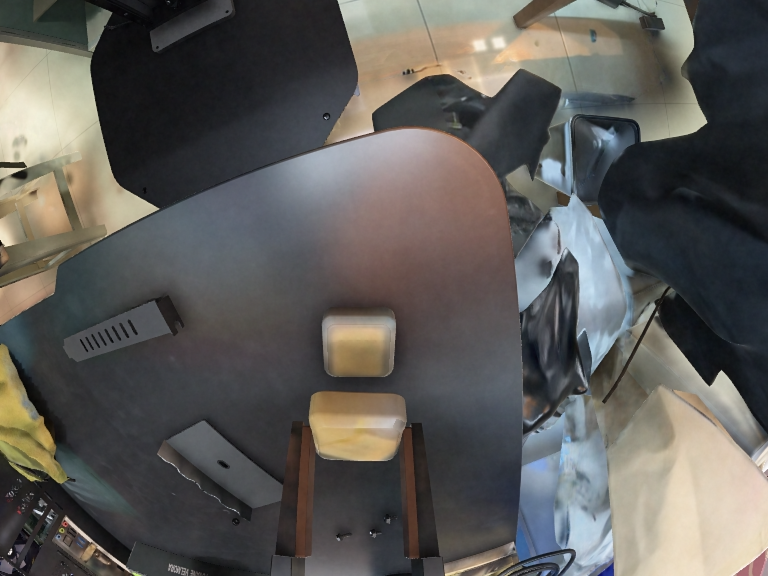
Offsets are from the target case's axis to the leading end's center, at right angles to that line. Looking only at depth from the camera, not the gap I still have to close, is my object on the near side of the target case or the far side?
It's on the far side.
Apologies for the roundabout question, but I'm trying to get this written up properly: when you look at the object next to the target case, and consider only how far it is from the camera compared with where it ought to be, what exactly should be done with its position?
Move it closer to the camera
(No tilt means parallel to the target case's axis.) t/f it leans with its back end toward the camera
false
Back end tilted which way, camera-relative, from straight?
Away from the camera.
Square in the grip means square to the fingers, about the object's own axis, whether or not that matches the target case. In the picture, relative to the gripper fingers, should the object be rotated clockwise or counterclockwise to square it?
It should be rotated counterclockwise.
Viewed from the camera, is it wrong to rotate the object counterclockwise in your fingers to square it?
No
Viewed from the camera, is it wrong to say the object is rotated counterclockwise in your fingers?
Yes
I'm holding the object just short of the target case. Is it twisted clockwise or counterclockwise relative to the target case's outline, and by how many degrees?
Clockwise, 2 degrees.
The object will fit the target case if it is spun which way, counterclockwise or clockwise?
counterclockwise
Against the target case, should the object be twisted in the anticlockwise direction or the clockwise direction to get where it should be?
anticlockwise
